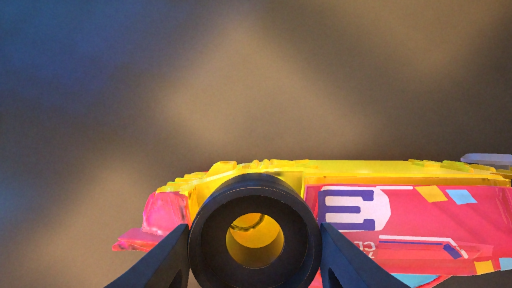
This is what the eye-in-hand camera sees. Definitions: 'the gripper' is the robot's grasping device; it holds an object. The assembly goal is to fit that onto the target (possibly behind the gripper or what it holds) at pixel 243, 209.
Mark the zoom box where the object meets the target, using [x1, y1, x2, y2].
[190, 108, 370, 288]
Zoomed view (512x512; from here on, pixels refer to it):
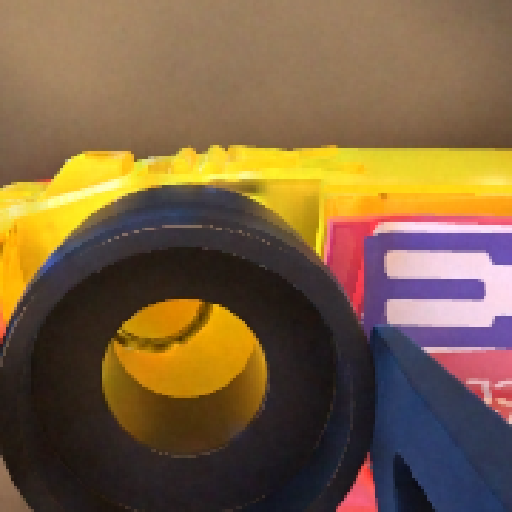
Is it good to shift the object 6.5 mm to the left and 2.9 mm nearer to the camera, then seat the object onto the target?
No. Tilt the object's tail end 6° to the left and 6° nearer to the camera, pivoting on its leading end. Then make that move, and guide it straight on.
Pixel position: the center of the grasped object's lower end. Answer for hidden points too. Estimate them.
[184, 328]
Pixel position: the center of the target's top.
[151, 289]
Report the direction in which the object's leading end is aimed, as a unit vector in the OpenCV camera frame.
[-0.01, -0.15, 0.99]
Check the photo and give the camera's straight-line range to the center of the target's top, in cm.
13.0 cm
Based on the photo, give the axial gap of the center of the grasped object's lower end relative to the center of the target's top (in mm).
4.3 mm
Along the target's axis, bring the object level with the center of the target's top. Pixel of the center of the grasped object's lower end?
[186, 320]
